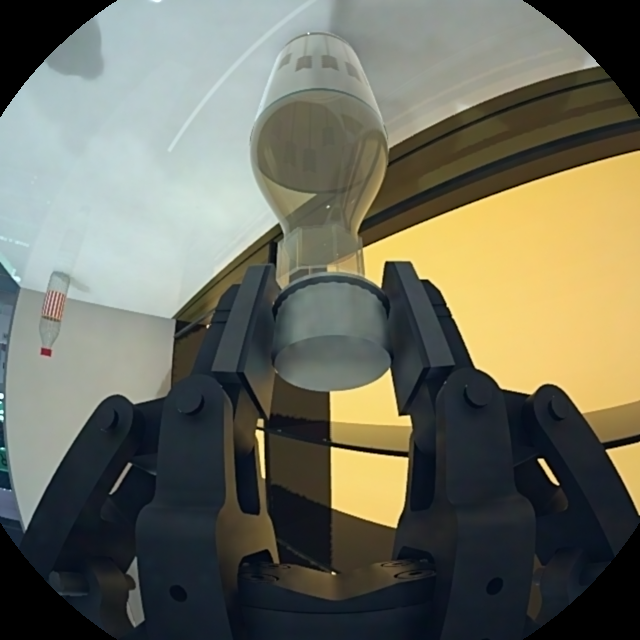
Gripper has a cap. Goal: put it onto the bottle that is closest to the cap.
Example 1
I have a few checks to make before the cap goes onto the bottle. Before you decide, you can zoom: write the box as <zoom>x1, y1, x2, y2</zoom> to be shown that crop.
<zoom>230, 240, 430, 440</zoom>
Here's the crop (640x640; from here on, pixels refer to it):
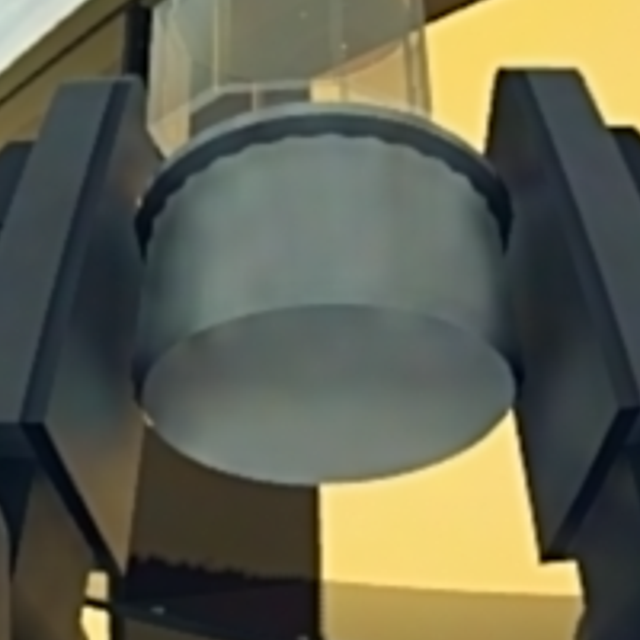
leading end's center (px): x=324, y=246
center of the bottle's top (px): x=293, y=142
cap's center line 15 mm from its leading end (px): x=328, y=398
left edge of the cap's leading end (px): x=136, y=250
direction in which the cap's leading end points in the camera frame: [0.00, -0.78, 0.63]
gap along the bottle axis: 10 mm
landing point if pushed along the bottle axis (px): x=321, y=141
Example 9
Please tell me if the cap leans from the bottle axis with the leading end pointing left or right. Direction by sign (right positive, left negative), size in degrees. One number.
0
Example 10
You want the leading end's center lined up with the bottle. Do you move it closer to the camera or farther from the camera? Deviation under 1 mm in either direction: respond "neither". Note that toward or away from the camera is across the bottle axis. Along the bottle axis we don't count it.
neither
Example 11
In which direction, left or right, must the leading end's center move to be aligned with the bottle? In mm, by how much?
left, 2 mm
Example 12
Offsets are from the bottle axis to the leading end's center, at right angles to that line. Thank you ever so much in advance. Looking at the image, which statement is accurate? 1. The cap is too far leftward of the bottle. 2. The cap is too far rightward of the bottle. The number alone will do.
2
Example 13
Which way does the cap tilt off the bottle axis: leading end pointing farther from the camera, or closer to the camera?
farther
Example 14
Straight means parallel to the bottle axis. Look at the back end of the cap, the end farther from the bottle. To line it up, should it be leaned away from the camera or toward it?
Away
